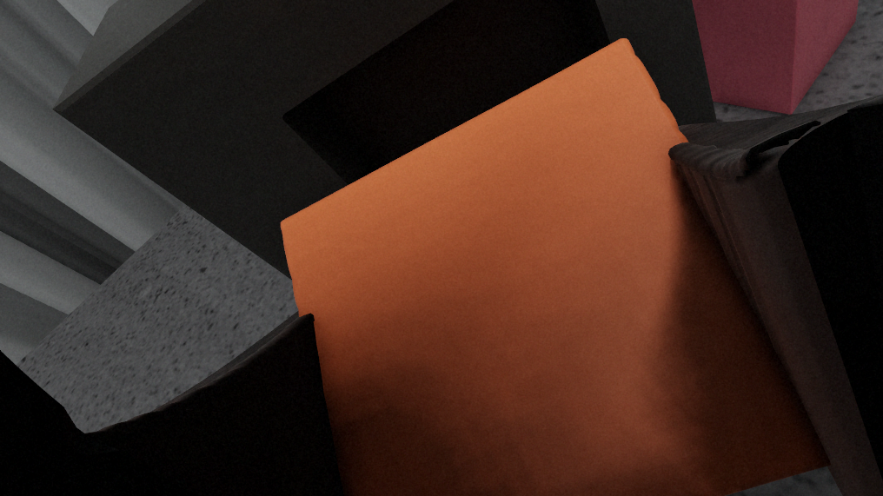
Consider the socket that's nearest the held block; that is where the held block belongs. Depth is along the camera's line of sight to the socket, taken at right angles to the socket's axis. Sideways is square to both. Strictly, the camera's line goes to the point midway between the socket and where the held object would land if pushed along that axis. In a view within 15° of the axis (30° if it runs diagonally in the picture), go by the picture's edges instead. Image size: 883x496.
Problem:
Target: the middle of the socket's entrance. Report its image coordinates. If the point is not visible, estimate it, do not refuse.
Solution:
x=485, y=138
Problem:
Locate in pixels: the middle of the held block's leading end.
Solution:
x=494, y=200
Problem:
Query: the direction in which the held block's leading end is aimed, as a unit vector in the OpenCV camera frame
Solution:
[-0.29, -0.87, 0.38]
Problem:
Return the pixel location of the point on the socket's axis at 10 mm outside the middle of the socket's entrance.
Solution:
x=495, y=164
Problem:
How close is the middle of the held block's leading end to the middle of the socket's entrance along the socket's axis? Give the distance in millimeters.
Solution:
21 mm
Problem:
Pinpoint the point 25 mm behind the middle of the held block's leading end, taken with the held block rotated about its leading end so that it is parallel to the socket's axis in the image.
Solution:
x=529, y=294
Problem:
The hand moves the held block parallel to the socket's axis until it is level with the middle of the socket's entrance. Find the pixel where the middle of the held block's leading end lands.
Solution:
x=472, y=141
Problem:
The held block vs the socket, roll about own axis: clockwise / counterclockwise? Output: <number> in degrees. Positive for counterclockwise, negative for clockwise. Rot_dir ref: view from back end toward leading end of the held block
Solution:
-1
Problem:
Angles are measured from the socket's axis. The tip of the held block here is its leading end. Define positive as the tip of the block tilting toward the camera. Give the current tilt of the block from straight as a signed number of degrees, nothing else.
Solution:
20
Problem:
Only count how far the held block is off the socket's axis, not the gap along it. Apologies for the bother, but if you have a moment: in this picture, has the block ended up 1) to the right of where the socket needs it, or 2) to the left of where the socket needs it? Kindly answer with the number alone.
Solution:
2
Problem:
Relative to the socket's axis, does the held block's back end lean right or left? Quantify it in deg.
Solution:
0 degrees
